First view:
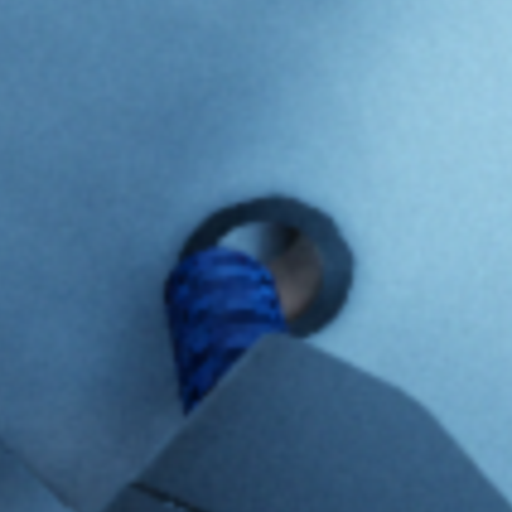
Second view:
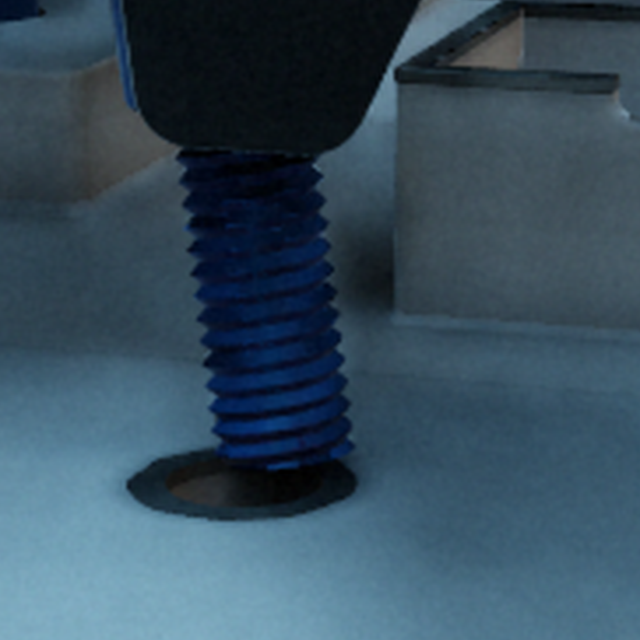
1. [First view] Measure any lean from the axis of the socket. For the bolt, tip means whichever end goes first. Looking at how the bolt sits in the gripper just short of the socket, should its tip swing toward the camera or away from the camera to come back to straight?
Its tip should swing 9° away from the camera.
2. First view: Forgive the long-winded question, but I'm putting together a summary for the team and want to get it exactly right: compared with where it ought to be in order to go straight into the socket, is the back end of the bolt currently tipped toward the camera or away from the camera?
Away
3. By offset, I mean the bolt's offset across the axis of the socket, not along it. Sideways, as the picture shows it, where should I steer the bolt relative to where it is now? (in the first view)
Further right
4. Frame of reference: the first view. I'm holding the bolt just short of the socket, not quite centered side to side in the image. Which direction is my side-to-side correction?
Rightward.
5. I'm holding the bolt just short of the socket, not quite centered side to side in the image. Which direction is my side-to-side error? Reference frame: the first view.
Leftward.
